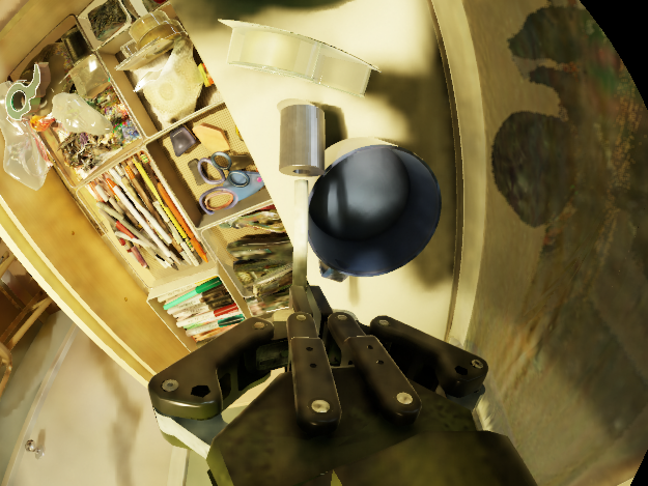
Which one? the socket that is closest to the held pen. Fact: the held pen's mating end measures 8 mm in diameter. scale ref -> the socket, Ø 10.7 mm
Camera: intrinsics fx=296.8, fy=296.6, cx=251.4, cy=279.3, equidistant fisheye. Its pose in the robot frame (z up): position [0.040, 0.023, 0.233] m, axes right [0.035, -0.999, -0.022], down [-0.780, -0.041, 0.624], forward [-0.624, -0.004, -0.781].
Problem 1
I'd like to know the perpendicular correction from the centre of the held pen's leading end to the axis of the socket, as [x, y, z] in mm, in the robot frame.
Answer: [-4.4, -1.6, -7.1]

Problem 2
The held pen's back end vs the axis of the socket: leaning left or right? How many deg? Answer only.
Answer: Right, 1 deg

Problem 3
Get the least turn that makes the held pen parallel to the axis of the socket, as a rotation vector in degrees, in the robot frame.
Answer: [-1, 2, -1]

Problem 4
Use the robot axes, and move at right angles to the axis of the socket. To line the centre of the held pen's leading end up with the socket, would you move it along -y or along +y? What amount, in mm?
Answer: -y, 1.6 mm

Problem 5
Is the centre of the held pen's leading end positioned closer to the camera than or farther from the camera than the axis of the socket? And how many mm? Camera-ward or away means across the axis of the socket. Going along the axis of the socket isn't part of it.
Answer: Can't tell exactly from this view: probably between 14.0 mm closer and 3.0 mm closer. I'd look again from closer, or from another side.

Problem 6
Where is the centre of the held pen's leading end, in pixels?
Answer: (301, 180)

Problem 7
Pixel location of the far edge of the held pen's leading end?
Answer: (301, 181)

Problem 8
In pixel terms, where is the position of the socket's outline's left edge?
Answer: (292, 171)

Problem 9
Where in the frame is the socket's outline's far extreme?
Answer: (301, 173)

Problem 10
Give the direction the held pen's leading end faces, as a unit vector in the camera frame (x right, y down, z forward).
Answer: [0.01, -0.99, -0.15]

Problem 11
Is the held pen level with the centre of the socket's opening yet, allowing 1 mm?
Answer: No

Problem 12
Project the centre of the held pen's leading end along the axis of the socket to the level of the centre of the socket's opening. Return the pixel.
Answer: (301, 167)
